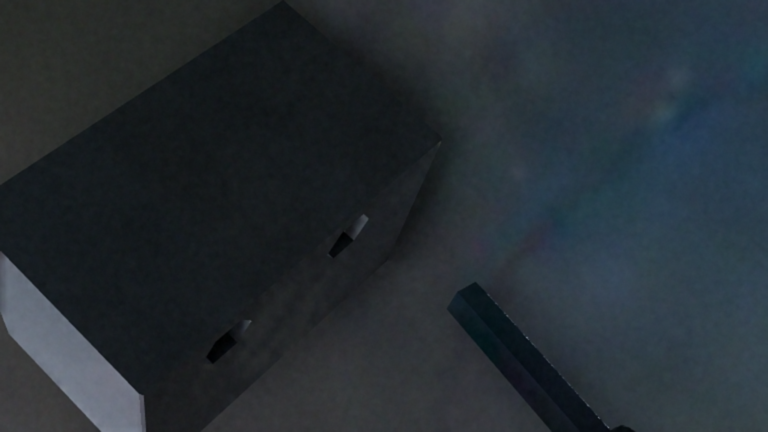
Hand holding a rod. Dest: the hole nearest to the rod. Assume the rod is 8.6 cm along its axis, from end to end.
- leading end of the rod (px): [464, 298]
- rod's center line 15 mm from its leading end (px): [519, 360]
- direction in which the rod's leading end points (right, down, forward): [-0.56, -0.64, 0.53]
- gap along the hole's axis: 22.1 mm
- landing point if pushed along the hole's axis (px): [373, 215]

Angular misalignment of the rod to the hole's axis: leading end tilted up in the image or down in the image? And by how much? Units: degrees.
up, 6°

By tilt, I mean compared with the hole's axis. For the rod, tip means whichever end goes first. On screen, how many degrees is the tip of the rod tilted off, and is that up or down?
6°, up

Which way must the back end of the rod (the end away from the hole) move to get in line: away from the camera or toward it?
Away from the camera

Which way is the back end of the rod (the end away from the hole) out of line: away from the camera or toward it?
Toward it

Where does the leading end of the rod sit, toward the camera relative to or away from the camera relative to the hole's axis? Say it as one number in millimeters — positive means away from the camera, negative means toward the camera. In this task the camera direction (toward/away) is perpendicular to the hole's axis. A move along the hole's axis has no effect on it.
3.3

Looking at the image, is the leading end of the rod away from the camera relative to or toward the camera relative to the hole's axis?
away
